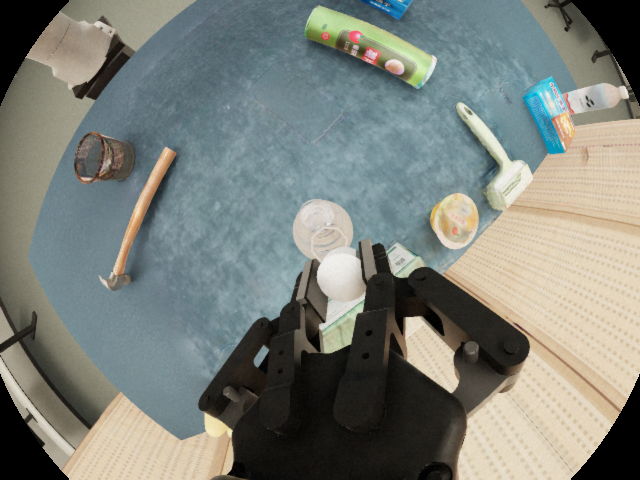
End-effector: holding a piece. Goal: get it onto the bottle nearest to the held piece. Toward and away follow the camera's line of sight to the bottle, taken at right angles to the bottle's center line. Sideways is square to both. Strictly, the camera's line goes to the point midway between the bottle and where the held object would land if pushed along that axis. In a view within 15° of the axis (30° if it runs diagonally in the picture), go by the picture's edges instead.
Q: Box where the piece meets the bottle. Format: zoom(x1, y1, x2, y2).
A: zoom(270, 190, 400, 320)
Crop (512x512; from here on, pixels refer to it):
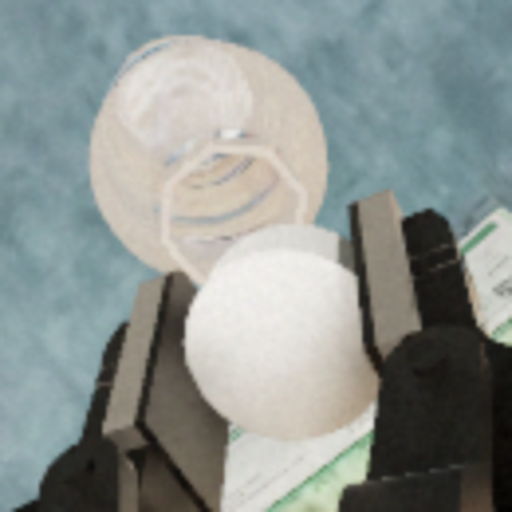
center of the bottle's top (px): (233, 216)
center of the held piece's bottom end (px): (296, 316)
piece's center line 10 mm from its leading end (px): (288, 341)
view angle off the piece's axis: 23°
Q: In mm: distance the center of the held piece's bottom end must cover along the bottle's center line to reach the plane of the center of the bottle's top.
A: Unclear from nearly end-on: about 0 to 10 mm. A look from the side would settle it.
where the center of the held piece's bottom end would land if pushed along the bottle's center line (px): (289, 301)
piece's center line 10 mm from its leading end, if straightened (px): (307, 337)
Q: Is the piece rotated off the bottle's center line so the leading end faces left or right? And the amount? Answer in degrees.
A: right, 16°
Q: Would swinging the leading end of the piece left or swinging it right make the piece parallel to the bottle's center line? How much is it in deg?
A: left, 16°
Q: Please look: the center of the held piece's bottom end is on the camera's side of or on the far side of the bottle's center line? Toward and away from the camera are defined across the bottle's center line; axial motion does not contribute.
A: far side
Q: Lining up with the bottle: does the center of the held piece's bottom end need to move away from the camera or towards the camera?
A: towards
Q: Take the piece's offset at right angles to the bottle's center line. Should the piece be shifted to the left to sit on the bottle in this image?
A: Yes
